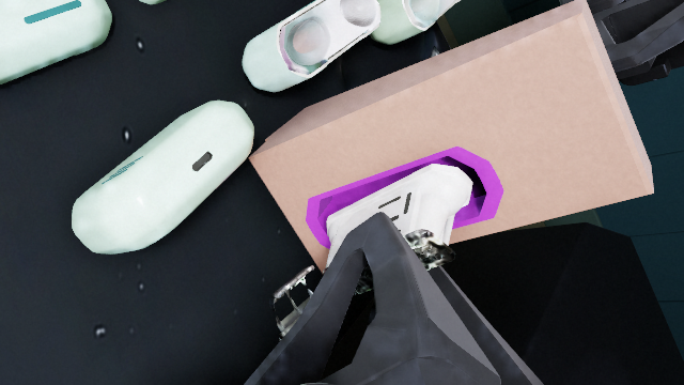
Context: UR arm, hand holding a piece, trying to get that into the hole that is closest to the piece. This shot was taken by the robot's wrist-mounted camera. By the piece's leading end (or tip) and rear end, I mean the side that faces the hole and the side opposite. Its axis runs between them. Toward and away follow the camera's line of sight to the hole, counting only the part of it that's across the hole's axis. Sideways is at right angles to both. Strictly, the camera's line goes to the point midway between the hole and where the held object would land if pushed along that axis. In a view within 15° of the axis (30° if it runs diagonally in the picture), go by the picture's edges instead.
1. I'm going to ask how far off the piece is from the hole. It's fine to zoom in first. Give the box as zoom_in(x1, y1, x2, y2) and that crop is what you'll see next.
zoom_in(230, 75, 540, 385)
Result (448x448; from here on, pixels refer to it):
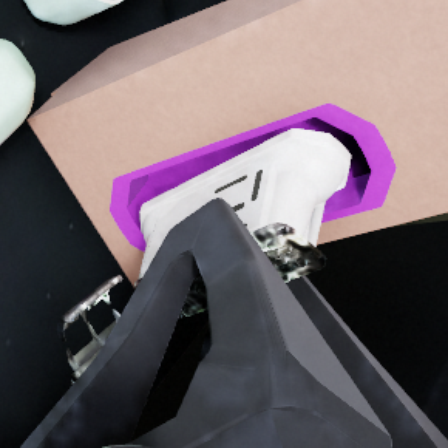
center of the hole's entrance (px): [239, 191]
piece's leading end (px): [238, 190]
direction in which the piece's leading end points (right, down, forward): [0.23, -0.73, 0.65]
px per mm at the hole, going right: 4.5
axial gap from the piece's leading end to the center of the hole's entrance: 4.2 mm
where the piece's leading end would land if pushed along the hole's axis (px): [243, 181]
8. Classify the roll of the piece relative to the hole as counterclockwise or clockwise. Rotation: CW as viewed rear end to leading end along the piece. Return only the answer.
counterclockwise
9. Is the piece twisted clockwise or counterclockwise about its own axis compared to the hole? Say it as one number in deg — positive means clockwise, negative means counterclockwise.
-10
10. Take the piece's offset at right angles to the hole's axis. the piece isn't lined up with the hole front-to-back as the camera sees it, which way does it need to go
back, away from the camera
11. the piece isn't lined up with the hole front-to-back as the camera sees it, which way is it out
forward, toward the camera
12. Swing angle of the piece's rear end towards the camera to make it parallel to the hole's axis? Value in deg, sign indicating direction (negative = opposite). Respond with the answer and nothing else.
12
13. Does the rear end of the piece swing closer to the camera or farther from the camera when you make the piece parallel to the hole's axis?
closer
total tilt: 17 degrees
